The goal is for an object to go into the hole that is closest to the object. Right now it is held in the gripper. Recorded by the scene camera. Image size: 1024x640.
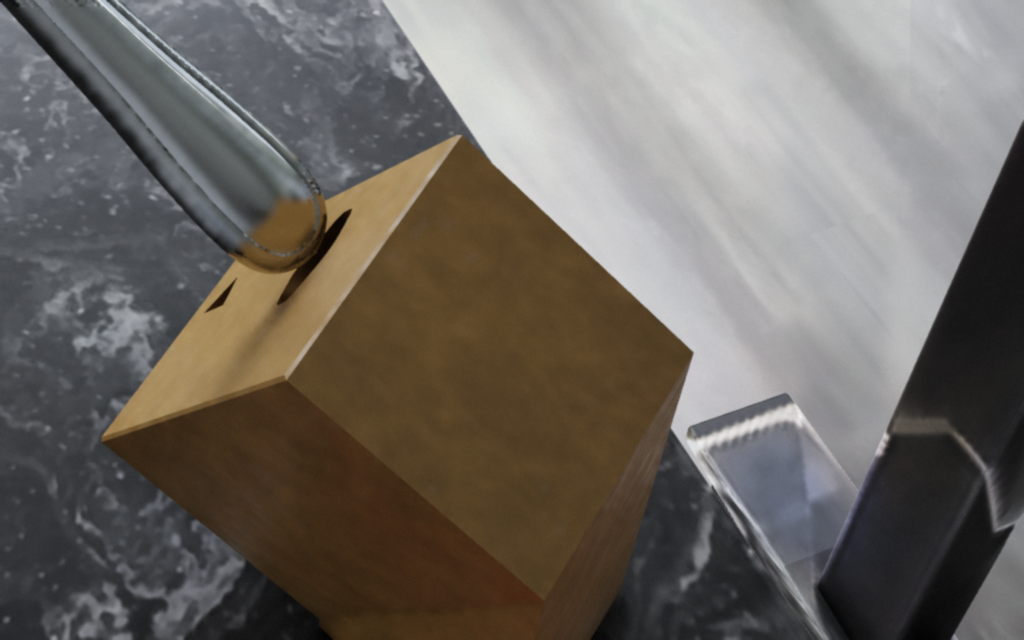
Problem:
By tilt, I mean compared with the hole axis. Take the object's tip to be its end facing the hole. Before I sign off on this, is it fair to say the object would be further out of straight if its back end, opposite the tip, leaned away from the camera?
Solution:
No
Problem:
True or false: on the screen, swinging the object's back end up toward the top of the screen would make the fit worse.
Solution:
True
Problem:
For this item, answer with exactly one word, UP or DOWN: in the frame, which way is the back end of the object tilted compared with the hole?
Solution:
UP
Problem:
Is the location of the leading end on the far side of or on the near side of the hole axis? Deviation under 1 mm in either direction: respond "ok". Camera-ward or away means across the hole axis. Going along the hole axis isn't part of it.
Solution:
ok
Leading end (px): (312, 254)
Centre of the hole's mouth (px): (314, 256)
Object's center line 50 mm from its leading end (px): (105, 49)
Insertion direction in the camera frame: [0.71, 0.64, 0.30]
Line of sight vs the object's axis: 74 deg
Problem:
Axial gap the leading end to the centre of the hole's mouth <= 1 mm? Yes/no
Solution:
Yes
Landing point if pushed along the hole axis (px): (314, 256)
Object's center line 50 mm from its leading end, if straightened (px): (92, 59)
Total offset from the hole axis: 0 mm
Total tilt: 5 deg
